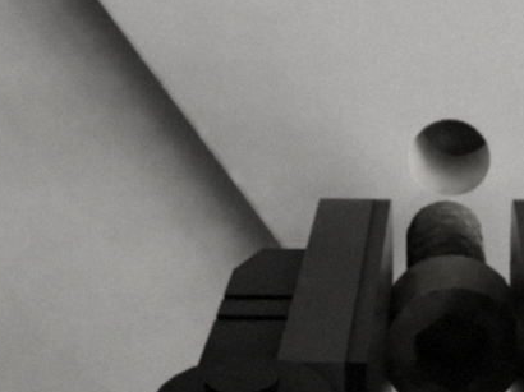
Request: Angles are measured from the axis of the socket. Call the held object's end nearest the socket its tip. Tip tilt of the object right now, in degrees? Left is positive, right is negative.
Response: +6°

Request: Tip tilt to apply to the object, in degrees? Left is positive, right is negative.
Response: -6°

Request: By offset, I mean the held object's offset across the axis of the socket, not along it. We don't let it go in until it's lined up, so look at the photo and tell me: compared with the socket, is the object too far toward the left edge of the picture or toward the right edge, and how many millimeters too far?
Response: Toward the right edge, 1.1 mm

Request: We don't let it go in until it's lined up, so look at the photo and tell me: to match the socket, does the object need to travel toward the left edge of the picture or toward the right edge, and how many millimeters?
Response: Toward the left edge, 1.1 mm

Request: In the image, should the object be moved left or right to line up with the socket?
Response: Left

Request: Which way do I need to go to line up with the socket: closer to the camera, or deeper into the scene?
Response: Closer to the camera.
